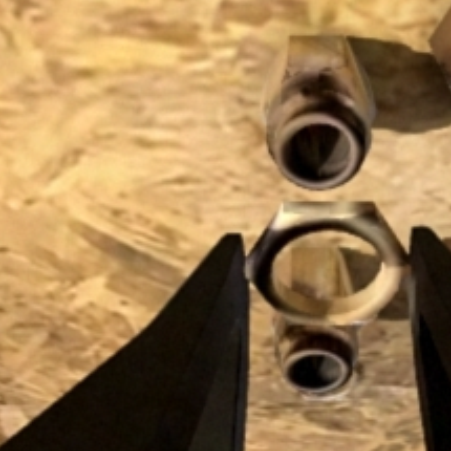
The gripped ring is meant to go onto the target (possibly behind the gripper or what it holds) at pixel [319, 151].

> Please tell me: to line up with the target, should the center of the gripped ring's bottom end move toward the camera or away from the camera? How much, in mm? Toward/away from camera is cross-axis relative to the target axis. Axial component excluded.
Away, 1.9 mm
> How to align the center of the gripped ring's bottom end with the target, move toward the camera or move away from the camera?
Away
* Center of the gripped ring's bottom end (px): x=327, y=260
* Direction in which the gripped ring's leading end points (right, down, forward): [-0.03, -0.50, 0.87]
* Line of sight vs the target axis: 29 degrees
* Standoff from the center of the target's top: 41.7 mm
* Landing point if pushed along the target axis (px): x=321, y=144
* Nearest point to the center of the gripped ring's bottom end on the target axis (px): x=325, y=268
